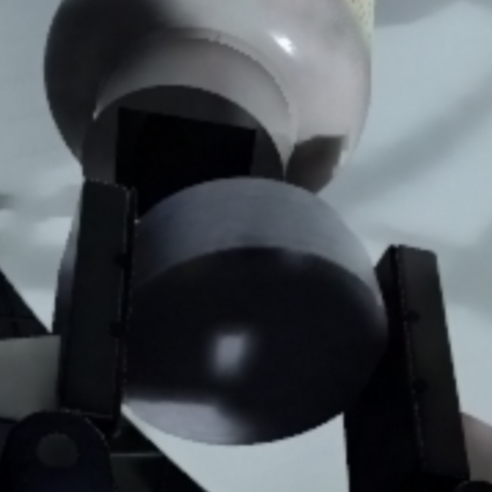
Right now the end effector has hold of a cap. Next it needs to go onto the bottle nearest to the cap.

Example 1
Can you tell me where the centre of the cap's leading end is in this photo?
(236, 276)
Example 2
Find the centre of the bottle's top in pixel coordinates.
(181, 174)
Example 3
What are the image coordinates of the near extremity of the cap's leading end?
(260, 178)
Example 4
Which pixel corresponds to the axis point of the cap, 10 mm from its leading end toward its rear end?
(242, 323)
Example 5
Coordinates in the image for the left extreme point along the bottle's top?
(80, 151)
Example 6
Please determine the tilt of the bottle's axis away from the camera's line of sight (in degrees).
37
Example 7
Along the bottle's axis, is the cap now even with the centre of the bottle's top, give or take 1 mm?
no
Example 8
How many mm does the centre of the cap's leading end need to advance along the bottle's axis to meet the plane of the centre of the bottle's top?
14 mm
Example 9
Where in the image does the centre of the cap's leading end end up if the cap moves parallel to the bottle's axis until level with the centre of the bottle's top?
(247, 217)
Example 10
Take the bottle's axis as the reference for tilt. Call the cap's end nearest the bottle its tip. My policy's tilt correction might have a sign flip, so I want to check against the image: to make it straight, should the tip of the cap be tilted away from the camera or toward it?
The tip should be tilted toward the camera.
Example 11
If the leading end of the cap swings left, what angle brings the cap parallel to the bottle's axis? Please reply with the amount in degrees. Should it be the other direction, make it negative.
-12
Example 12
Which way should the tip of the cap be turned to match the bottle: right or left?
Right
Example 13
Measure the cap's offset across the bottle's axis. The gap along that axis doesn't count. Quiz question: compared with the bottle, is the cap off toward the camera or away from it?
Away from it
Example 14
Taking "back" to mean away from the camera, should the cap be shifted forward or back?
forward
